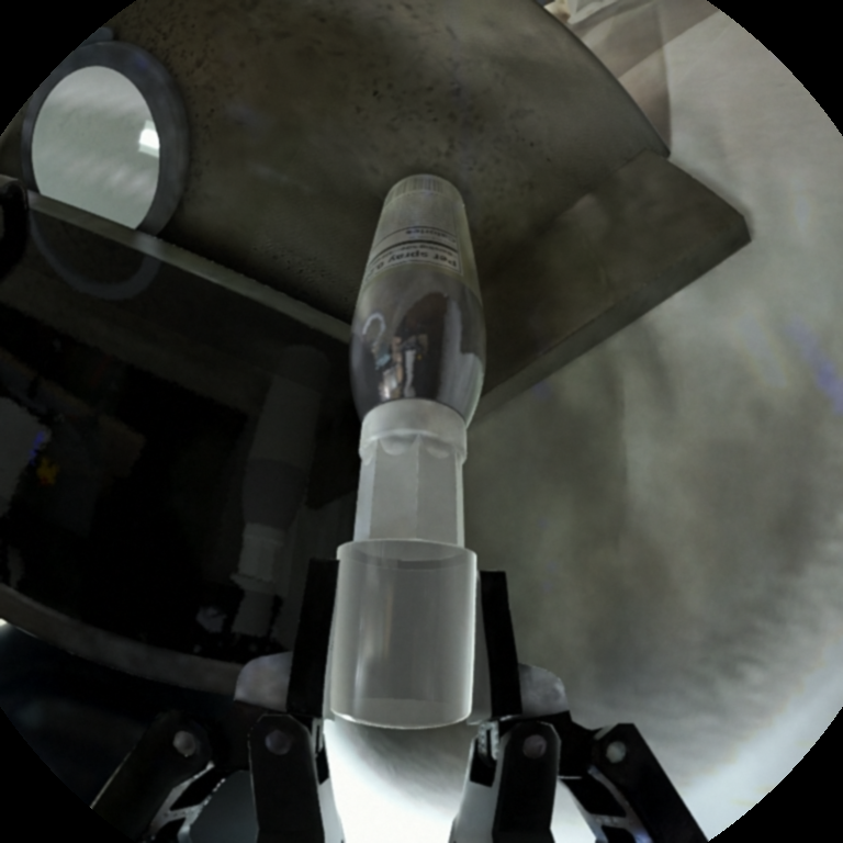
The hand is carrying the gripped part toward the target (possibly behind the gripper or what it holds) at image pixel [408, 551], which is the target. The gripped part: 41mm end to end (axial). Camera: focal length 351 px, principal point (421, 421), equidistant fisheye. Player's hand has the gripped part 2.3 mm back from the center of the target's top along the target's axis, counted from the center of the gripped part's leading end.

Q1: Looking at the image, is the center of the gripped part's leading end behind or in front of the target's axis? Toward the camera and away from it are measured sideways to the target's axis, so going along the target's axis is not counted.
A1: in front
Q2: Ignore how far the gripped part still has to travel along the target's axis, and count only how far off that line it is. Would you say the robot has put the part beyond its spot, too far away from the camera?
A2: No
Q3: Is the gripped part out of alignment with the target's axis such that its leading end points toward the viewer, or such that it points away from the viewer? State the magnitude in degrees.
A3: 2° away
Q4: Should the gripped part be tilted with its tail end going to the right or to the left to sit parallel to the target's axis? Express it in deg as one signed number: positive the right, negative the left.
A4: 1
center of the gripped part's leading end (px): (406, 557)
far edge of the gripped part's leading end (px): (406, 570)
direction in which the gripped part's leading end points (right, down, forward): [0.03, -0.82, 0.58]
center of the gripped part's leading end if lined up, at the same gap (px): (408, 559)
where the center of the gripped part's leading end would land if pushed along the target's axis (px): (407, 549)
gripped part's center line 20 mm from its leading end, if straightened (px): (404, 633)
